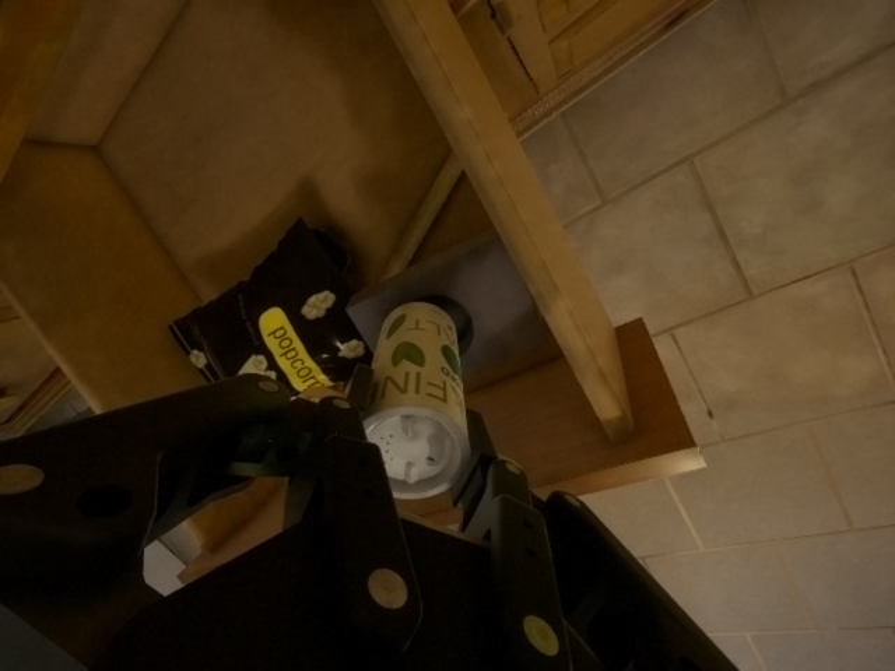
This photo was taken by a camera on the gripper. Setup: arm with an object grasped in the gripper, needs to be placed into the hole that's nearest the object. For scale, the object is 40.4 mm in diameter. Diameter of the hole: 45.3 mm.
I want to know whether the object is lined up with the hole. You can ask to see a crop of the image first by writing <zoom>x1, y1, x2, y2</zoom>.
<zoom>300, 240, 590, 530</zoom>
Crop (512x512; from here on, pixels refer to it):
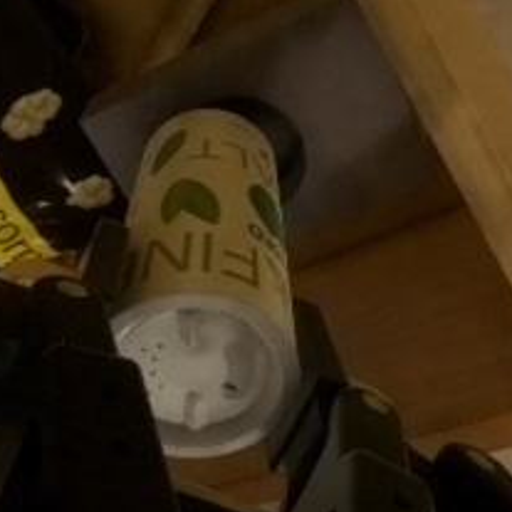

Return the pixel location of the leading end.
(209, 168)

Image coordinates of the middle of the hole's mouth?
(236, 163)

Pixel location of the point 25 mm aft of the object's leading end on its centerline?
(206, 207)

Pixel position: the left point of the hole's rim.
(165, 162)

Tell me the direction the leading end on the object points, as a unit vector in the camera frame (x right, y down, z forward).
[-0.03, -0.44, 0.90]

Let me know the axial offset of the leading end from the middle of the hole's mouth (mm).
9.2

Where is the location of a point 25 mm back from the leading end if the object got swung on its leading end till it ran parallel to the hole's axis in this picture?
(207, 206)

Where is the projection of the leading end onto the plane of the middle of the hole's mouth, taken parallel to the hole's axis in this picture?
(210, 155)

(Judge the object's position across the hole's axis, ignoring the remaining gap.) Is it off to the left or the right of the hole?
left

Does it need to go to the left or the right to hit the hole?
right

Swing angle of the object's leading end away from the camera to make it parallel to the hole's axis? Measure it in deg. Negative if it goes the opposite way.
1

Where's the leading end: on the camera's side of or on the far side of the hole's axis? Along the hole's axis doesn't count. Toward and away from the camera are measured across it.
Camera's side

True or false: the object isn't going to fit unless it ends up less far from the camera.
False
